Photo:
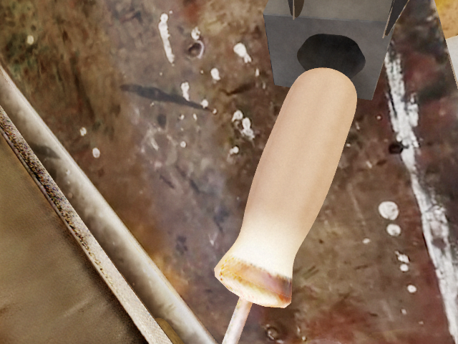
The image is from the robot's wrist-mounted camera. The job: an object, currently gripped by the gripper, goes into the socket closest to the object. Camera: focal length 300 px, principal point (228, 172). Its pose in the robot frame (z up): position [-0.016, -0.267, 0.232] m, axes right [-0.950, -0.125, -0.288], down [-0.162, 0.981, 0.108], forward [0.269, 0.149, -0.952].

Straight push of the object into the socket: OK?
Not yet. Swing the object's back end 2° to the near side, pivoting on its leading end. Move the object 3 mm left and 2 mm to the far side. Then slide it straight in.
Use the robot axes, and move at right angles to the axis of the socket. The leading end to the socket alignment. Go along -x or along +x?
+x
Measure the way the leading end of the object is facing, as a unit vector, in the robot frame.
[-0.15, -0.88, -0.44]
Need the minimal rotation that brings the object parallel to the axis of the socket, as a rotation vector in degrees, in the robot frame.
[2, -1, 1]
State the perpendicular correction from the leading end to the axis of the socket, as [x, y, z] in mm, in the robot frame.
[2.7, 0.4, -1.3]
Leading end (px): (328, 81)
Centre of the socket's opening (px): (329, 59)
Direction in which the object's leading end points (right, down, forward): [0.38, -0.89, 0.25]
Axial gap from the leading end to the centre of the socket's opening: 14 mm
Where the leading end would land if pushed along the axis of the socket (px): (335, 58)
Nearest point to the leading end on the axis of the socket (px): (322, 81)
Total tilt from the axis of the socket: 3°
